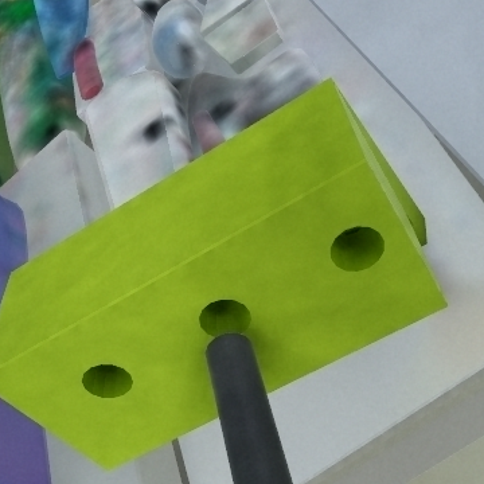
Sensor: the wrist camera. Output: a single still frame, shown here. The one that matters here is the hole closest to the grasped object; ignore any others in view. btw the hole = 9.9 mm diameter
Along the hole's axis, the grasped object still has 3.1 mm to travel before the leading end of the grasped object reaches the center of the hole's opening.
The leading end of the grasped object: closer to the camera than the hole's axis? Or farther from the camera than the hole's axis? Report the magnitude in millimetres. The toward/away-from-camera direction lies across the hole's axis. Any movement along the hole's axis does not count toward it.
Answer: Farther, 4 mm
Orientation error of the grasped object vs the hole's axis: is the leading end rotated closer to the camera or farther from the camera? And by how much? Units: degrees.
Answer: Closer, 2°
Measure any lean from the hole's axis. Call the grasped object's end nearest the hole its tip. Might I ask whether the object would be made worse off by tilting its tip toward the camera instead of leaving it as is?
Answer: Yes
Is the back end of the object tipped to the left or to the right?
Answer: right
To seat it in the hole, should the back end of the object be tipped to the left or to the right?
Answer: left
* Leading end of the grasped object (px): x=228, y=347
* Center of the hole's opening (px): x=225, y=319
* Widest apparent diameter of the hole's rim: 52 px
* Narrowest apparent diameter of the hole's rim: 39 px
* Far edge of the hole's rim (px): x=226, y=338
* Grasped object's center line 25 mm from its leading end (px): x=255, y=456
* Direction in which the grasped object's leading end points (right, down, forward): [-0.25, -0.67, 0.70]
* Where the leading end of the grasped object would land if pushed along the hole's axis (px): x=227, y=336
